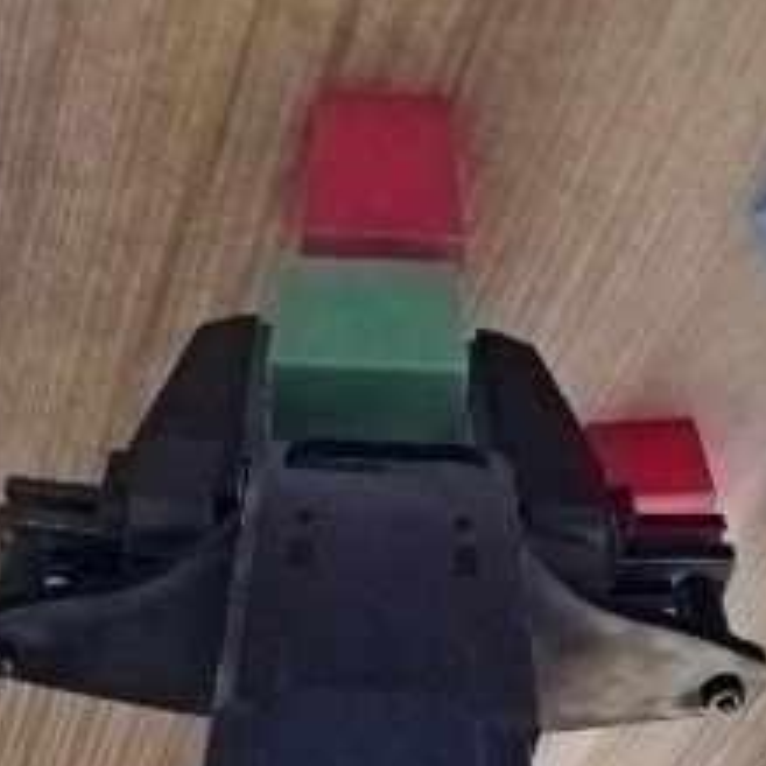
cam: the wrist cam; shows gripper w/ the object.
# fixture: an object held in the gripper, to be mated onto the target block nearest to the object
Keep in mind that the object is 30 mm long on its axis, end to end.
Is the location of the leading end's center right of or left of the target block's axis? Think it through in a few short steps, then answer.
Leading end at (366, 329), target block at (379, 303)
Gap along the axis ≈ 10.9 mm
Pushed straight on, it lands at (368, 294)
Its miss has a component of 11.1 px left
Scale that way ≈ 5.65 px/mm
Offset = 11.1 / 5.65 = 2.0 mm
So: Left

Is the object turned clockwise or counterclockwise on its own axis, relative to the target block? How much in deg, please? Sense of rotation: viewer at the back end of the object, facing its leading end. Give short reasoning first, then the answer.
Across its leading end, its midline runs from (280, 326) to (453, 331)
Matched to the target block, that would run from (280, 325) to (453, 332)
So it's rolled about 1° counterclockwise
So: 1° counterclockwise
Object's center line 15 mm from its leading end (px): (365, 383)
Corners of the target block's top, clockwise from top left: (298, 228), (467, 235), (454, 372), (295, 365)
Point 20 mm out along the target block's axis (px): (377, 369)
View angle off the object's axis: 35°
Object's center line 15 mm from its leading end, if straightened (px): (364, 382)
